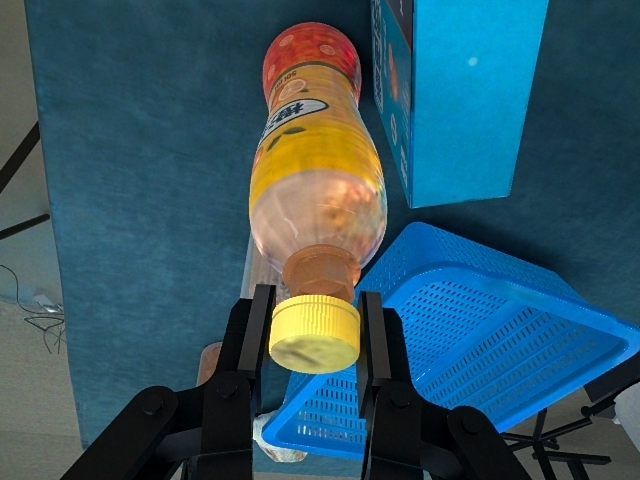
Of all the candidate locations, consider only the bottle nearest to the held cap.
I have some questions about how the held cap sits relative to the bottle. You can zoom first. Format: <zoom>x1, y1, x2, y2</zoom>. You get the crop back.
<zoom>230, 190, 450, 410</zoom>
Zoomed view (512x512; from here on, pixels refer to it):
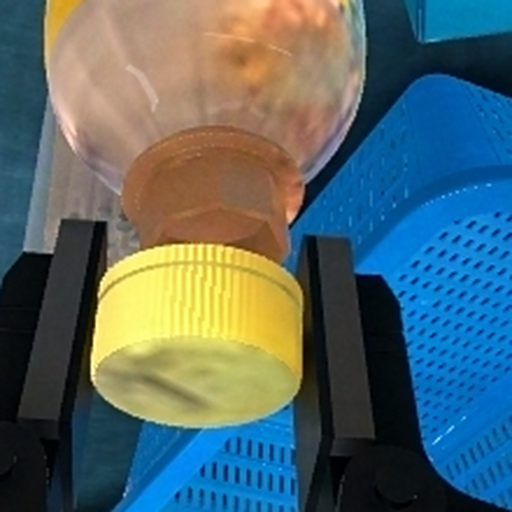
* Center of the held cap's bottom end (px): (200, 299)
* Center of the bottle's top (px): (216, 252)
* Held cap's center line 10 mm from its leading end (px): (197, 360)
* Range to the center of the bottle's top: 17.4 cm
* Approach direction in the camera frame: [-0.05, -0.69, 0.72]
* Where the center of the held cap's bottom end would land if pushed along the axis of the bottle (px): (195, 217)

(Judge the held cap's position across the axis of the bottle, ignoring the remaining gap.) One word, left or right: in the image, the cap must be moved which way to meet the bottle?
right

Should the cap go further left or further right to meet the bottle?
right

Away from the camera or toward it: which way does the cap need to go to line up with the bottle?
away

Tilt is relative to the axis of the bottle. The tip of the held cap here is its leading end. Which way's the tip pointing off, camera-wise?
Toward the camera.

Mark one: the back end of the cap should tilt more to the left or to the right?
right

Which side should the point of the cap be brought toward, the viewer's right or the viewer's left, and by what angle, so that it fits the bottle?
The viewer's left, 5°
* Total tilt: 8°
